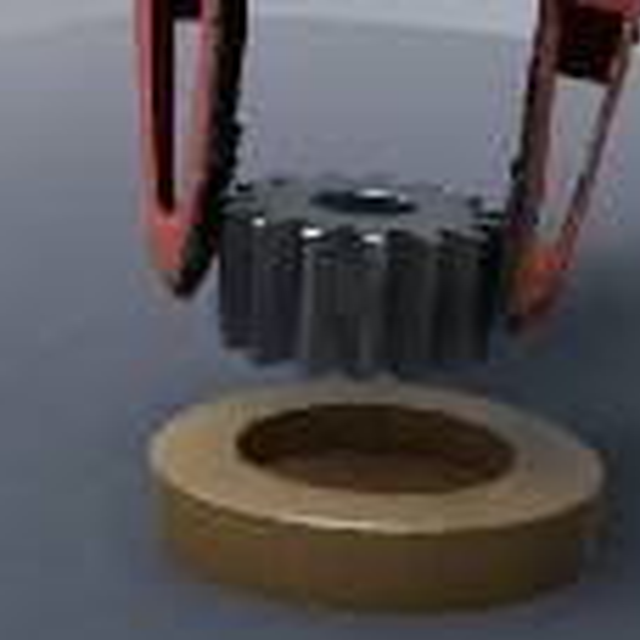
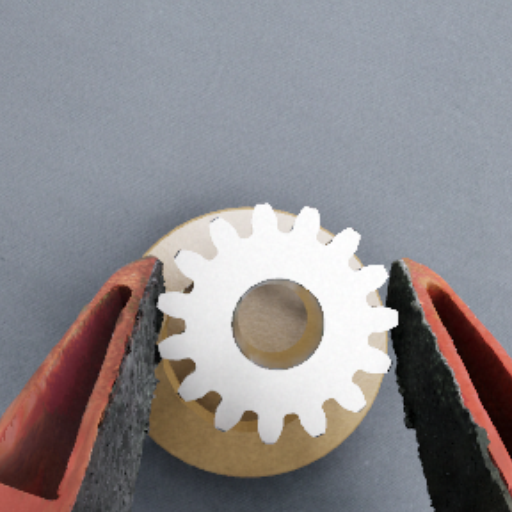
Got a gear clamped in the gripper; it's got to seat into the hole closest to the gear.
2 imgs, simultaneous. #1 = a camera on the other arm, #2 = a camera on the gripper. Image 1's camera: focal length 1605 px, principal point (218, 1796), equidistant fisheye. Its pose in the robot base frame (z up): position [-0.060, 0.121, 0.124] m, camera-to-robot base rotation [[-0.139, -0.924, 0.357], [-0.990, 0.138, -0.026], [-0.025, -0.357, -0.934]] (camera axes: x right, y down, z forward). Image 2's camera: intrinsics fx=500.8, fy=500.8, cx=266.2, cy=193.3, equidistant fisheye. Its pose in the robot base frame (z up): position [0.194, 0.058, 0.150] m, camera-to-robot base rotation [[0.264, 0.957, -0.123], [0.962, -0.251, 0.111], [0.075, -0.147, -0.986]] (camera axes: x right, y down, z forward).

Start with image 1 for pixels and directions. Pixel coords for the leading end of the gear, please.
(353, 339)
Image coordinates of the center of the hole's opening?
(376, 445)
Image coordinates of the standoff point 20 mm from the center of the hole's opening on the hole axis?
(380, 344)
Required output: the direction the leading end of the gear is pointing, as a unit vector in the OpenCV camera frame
[-0.01, 0.30, 0.95]
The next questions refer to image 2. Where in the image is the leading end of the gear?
(272, 318)
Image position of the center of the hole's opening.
(251, 348)
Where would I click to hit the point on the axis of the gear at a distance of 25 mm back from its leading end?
(278, 324)
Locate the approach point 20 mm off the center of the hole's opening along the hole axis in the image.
(254, 362)
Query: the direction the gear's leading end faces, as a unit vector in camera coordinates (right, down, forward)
[-0.03, 0.20, 0.98]
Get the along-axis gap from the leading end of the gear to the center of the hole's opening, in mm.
23.9 mm
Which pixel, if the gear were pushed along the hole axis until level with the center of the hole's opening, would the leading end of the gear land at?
(264, 309)
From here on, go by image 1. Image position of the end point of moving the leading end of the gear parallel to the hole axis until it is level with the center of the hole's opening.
(350, 464)
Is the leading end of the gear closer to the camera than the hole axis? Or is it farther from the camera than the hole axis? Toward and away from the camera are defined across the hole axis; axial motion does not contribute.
Closer
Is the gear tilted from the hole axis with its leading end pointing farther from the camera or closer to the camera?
Farther
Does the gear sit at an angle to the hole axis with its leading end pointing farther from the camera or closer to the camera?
Farther
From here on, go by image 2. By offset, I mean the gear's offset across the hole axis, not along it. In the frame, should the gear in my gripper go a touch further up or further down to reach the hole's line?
down
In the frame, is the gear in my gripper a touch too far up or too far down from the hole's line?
up
